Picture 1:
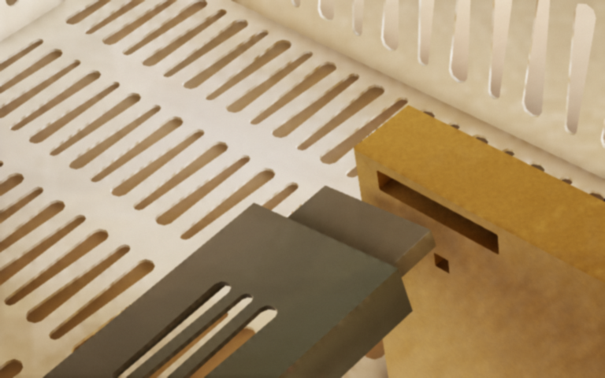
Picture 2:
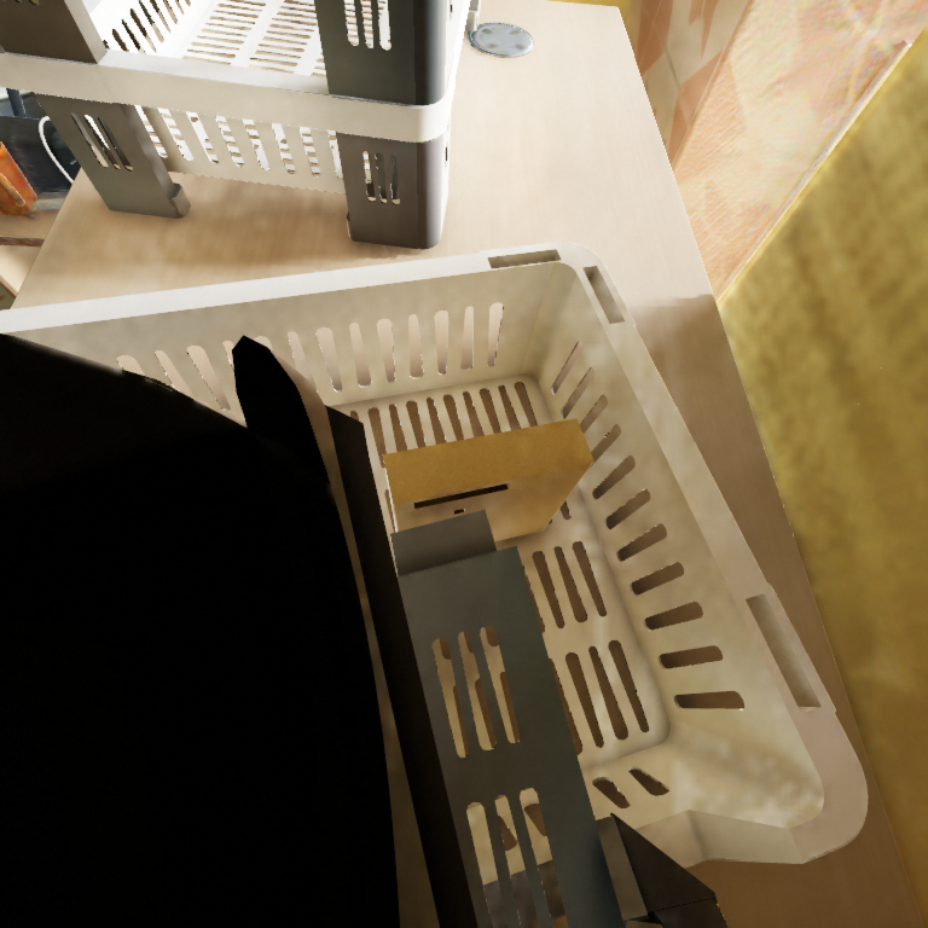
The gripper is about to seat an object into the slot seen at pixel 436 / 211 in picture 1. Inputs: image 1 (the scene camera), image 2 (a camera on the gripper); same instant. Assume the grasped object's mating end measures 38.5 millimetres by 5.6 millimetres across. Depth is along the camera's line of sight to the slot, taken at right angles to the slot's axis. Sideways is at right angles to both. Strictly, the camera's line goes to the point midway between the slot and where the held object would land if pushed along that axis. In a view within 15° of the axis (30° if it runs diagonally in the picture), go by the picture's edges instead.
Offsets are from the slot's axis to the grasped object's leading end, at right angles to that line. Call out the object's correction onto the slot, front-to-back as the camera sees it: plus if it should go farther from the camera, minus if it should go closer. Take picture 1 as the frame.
-8 mm

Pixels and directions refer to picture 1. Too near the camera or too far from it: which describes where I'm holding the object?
Too far from it.

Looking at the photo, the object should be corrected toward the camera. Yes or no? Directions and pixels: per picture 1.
Yes

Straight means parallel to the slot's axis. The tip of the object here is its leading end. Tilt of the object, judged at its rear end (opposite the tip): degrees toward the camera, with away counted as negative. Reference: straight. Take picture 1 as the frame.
-3°

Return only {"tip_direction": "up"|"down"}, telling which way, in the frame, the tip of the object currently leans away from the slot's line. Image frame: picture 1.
{"tip_direction": "up"}

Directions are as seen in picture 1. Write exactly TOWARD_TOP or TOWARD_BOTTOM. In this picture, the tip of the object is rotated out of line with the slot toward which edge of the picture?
TOWARD_TOP

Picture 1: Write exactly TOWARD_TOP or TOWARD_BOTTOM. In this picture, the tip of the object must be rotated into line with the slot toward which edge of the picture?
TOWARD_BOTTOM

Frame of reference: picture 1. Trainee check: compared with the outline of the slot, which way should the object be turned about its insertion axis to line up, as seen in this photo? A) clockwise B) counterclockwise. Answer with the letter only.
A

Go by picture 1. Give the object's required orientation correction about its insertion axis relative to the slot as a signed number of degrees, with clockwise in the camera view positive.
9°

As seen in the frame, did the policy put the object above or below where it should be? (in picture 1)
Above
